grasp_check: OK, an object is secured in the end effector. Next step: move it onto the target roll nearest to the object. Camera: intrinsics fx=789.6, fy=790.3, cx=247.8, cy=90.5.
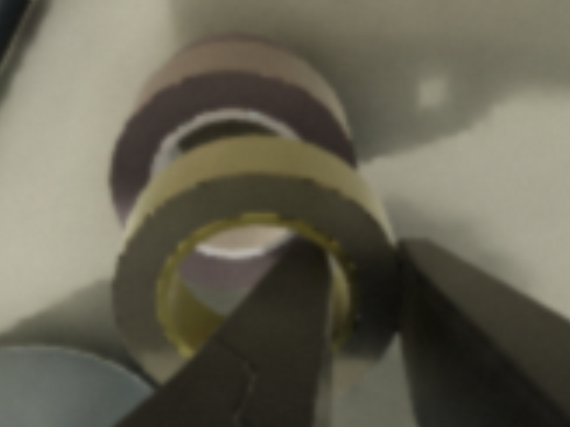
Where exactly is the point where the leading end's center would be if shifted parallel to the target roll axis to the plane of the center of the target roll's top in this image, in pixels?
[256, 187]
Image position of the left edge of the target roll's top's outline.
[108, 185]
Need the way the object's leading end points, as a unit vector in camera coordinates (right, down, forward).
[0.00, -0.37, 0.93]
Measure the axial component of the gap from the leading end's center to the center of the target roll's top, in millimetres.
19.3 mm
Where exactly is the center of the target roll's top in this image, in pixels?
[233, 187]
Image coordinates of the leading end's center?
[257, 254]
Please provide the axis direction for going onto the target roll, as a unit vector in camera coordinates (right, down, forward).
[0.00, -0.38, 0.92]
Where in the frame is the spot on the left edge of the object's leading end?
[123, 253]
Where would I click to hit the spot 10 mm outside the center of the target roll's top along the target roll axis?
[232, 219]
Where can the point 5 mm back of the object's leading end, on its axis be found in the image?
[258, 275]
